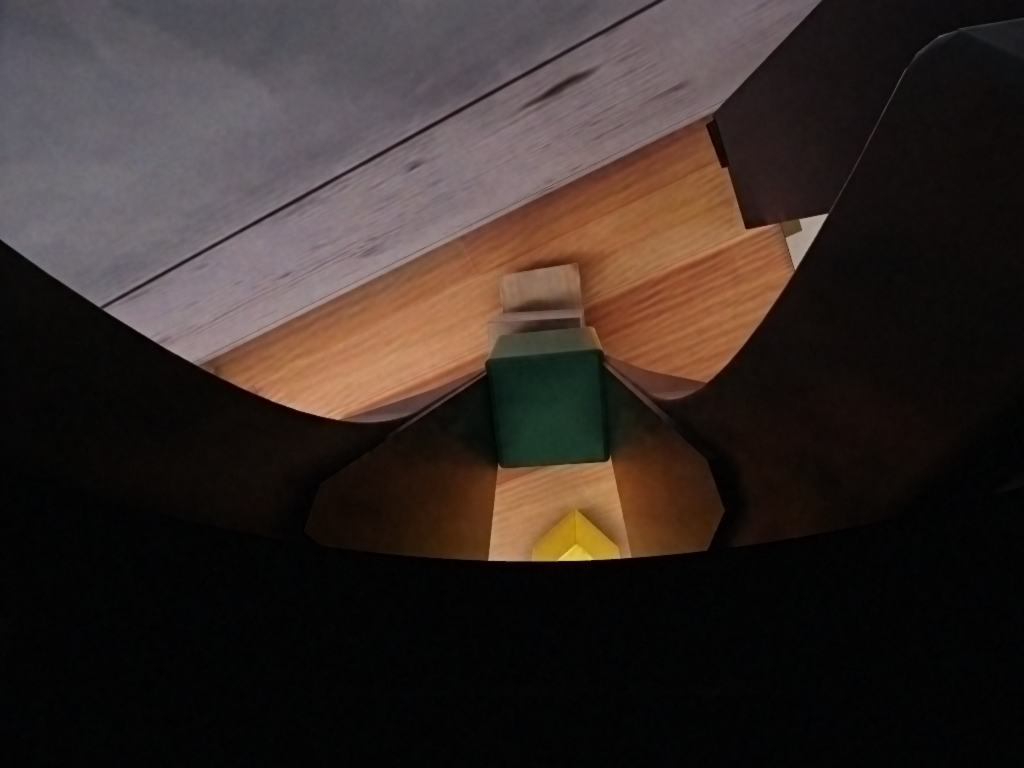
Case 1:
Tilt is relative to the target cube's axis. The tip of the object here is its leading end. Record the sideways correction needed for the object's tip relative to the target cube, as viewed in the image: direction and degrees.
Right, 1.6°
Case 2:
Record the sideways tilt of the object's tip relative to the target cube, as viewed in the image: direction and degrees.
Left, 1.6°
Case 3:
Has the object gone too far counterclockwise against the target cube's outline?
Yes
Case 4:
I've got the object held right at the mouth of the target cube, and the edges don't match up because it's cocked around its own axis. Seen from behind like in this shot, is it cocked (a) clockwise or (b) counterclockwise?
b
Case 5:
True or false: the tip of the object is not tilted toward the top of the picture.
False
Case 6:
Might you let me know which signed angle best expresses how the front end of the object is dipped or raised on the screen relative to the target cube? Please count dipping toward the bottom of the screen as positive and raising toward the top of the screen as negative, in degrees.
-4.9°
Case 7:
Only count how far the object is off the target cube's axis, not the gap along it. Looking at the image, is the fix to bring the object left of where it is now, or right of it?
The fix is to bring it left.
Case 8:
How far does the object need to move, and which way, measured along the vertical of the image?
2.0 mm toward the top
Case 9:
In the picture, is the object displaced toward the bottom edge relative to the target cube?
Yes
